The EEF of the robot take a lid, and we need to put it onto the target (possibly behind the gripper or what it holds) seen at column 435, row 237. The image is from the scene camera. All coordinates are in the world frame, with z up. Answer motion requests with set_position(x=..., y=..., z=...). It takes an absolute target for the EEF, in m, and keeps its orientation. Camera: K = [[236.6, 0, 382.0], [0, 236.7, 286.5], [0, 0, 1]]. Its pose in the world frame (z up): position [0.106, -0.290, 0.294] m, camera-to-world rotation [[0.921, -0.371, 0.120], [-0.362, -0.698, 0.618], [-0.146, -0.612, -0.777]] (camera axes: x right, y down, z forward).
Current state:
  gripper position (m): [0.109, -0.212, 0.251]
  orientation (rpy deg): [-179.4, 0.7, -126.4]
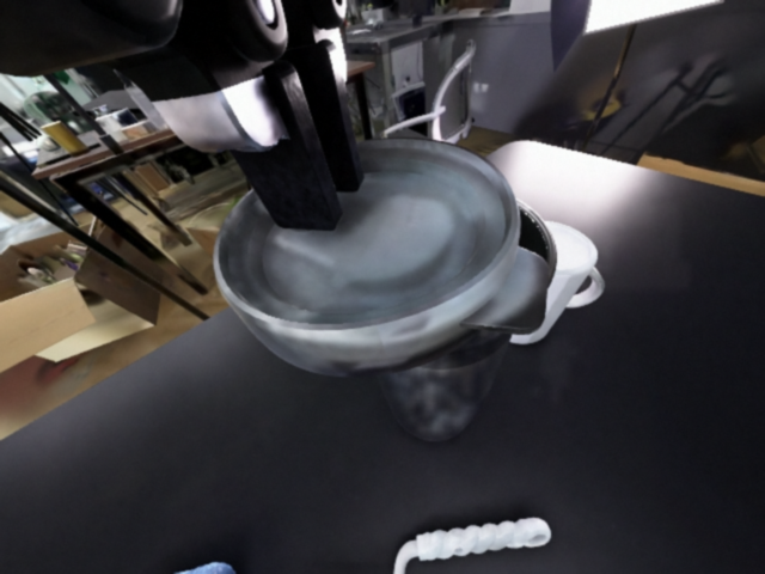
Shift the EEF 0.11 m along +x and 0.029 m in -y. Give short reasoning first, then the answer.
Now at [0.109, -0.212, 0.251]
Move by [0.110, -0.029, 0.000]
x: 0.109 + 0.110 = 0.219
y: -0.212 - 0.029 = -0.241
z: 0.251 + 0.000 = 0.251
Answer: set_position(x=0.219, y=-0.241, z=0.251)
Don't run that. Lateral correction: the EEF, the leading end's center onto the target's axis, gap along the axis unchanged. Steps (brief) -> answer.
Now at [0.109, -0.212, 0.251]
Move by [0.025, -0.002, 0.000]
x: 0.109 + 0.025 = 0.134
y: -0.212 - 0.002 = -0.214
z: 0.251 + 0.000 = 0.251
Answer: set_position(x=0.134, y=-0.214, z=0.251)
